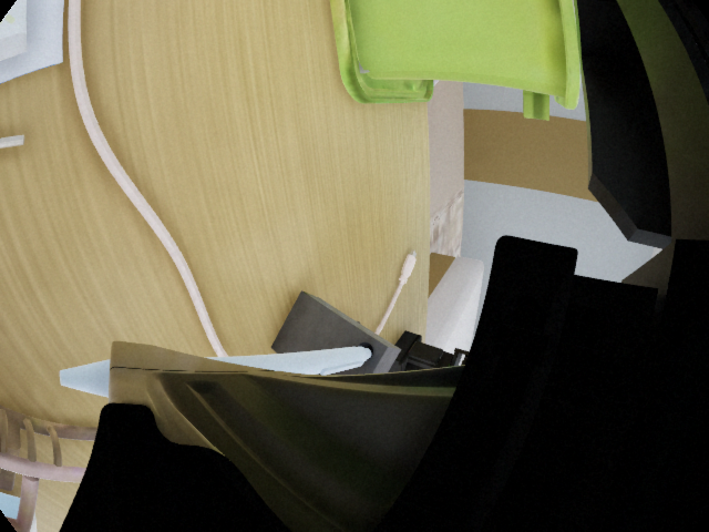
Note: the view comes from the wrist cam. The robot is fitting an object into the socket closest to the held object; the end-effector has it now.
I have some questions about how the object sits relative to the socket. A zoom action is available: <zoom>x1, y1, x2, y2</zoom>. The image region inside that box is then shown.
<zoom>310, 290, 430, 410</zoom>
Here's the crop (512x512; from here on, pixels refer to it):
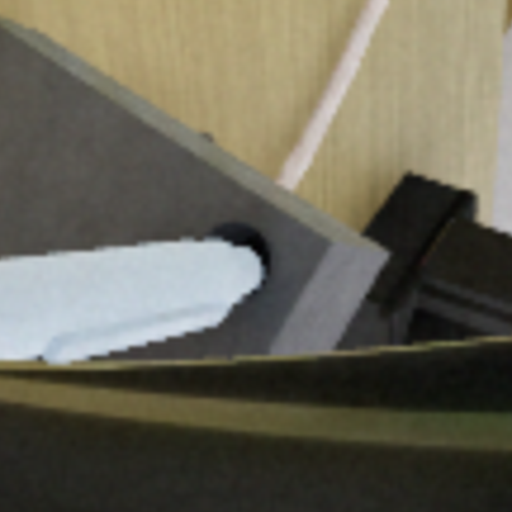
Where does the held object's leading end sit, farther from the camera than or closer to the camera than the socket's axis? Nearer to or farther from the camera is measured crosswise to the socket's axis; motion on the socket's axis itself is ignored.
closer
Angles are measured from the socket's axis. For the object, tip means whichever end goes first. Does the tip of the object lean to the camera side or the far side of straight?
It leans to the far side, by 2°.
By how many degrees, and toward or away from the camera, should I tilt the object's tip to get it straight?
2 degrees, toward the camera.
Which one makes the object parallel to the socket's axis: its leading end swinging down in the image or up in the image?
down
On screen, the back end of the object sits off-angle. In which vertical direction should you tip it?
Up
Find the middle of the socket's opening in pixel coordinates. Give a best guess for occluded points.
[232, 262]
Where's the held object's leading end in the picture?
[240, 270]
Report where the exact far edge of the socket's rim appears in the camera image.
[195, 257]
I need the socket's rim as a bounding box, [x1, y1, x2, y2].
[195, 221, 269, 302]
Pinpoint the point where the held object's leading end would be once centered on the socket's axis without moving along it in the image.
[227, 261]
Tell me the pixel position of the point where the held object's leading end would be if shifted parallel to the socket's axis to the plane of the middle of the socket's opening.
[245, 270]
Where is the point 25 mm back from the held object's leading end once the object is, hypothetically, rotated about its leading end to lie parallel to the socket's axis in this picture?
[150, 258]
